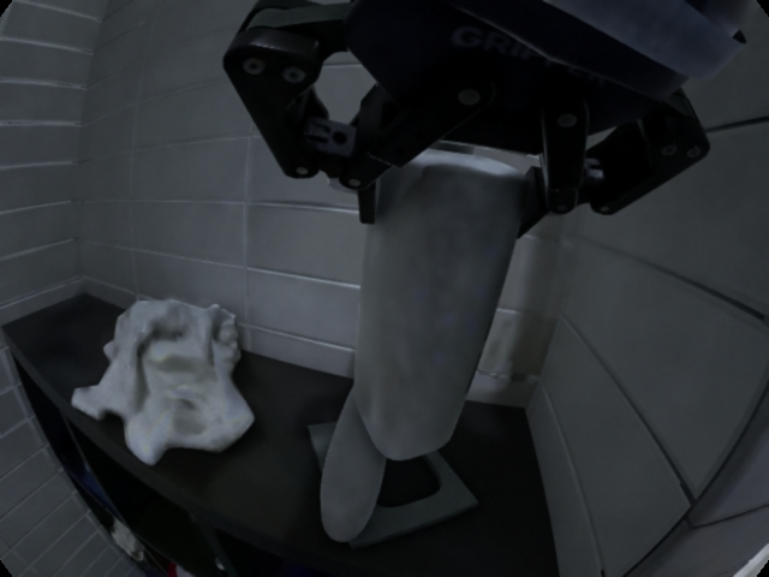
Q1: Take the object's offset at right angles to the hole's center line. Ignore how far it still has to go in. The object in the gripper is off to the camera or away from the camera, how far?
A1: Away from the camera, 16.4 mm.

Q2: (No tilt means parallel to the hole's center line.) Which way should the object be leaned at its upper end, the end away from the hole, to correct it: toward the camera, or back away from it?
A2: Back away from it

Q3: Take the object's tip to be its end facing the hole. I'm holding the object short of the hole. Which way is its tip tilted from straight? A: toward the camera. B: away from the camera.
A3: B

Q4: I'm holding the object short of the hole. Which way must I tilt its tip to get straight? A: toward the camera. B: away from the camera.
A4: A
